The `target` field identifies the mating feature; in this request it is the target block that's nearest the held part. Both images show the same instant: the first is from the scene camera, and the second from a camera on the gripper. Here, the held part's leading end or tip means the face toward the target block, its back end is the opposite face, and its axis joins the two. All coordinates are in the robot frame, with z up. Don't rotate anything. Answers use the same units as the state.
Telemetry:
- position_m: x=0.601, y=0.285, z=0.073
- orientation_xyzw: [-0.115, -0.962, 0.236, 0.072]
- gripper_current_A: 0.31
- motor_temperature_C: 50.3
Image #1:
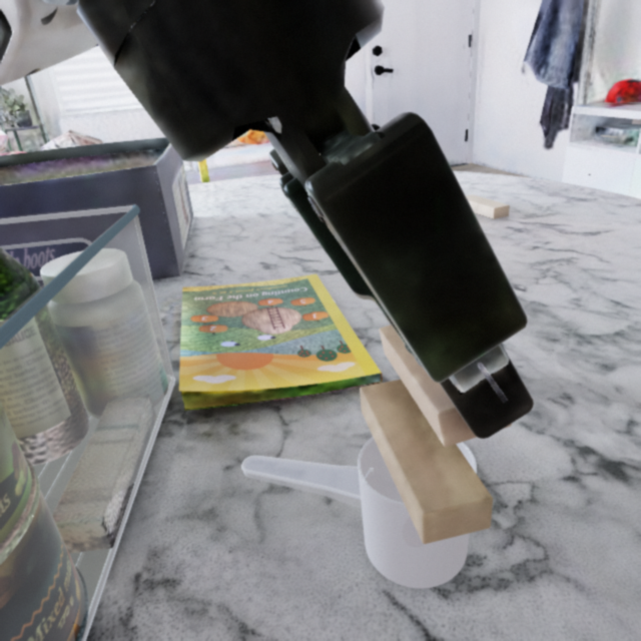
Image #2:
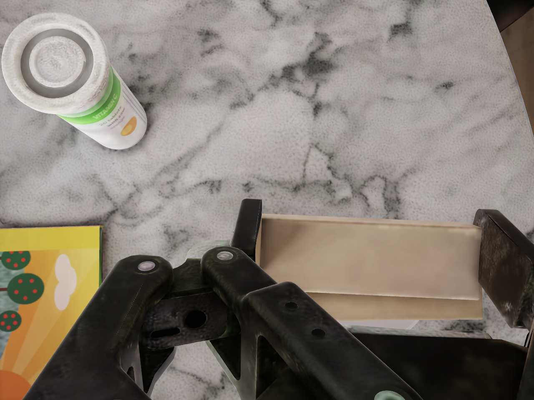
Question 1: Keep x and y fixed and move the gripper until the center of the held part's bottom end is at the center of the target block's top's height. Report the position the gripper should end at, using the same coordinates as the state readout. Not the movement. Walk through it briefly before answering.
Now at x=0.601, y=0.285, z=0.073
Move by x=0.000, y=0.000, z=-0.011
x: 0.601 + 0.000 = 0.601
y: 0.285 + 0.000 = 0.285
z: 0.073 - 0.011 = 0.062
Final answer: x=0.601, y=0.285, z=0.062
